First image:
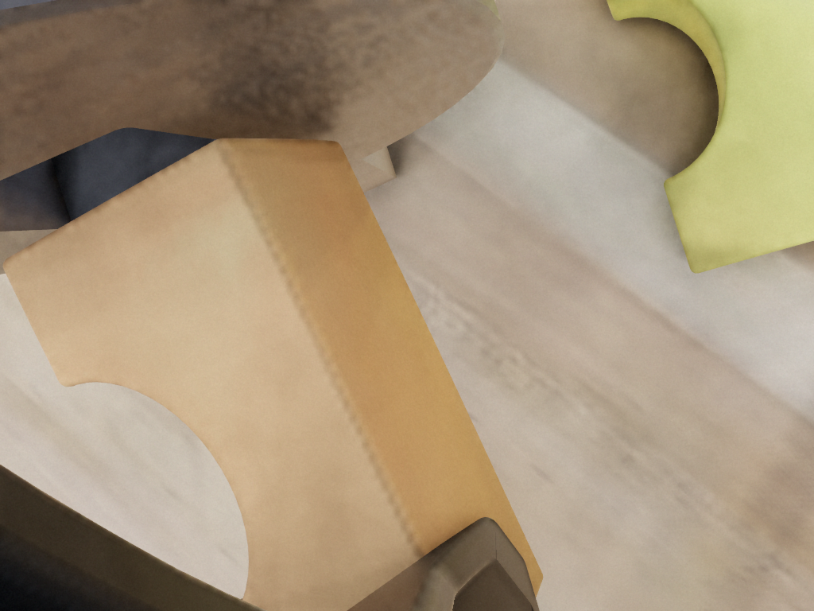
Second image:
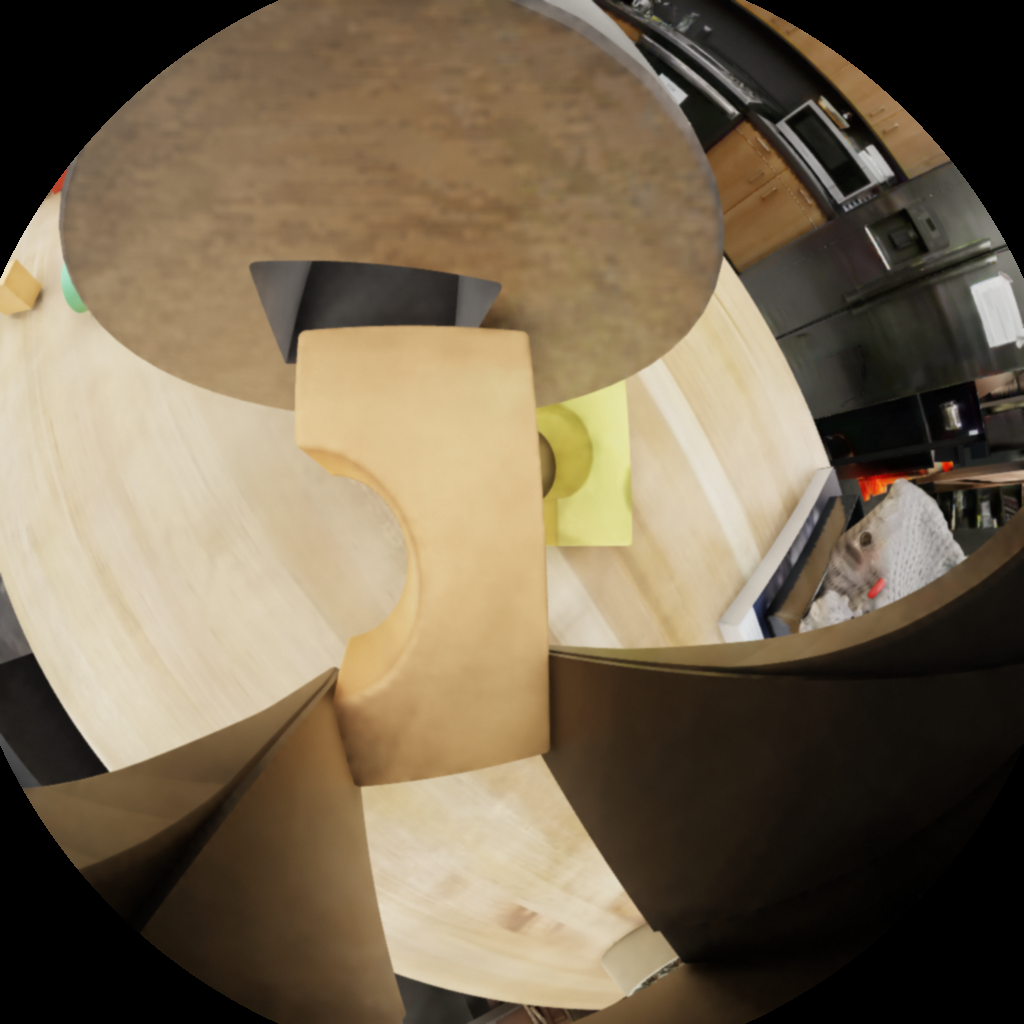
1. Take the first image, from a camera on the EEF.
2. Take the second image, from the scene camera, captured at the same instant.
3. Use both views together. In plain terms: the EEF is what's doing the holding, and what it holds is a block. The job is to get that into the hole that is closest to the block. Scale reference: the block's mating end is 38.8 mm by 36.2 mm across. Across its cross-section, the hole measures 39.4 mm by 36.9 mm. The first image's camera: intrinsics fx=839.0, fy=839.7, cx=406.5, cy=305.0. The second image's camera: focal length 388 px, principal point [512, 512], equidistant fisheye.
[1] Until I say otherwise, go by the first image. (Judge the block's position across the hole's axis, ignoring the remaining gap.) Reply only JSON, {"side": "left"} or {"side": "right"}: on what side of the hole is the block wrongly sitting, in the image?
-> {"side": "right"}
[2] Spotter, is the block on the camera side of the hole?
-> No
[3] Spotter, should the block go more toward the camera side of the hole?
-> Yes
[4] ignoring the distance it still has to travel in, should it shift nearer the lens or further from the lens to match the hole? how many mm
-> nearer the lens, 1.2 mm
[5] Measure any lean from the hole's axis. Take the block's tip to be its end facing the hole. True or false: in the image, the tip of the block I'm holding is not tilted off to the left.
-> False
